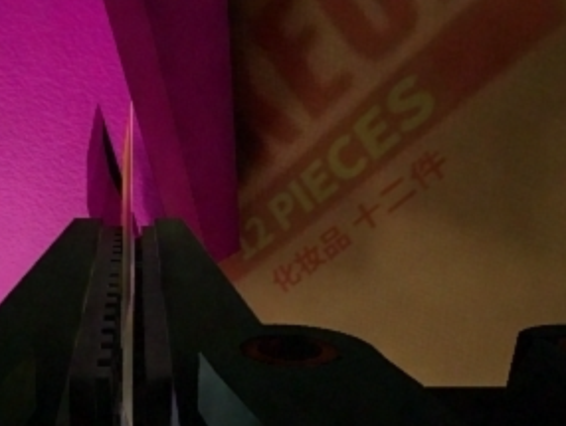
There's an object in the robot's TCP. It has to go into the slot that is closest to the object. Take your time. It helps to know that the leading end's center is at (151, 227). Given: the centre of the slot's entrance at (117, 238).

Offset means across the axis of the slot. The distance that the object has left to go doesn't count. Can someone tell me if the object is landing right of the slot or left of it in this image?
It's landing right of it.
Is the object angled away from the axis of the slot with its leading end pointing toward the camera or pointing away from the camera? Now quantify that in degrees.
Toward, 5 deg
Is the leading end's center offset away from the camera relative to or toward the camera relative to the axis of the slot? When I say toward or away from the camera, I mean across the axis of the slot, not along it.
Toward
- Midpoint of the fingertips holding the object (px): (129, 296)
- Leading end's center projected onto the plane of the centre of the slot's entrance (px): (152, 215)
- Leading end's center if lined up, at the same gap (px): (115, 250)
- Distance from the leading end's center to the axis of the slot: 9 mm
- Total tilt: 7 deg
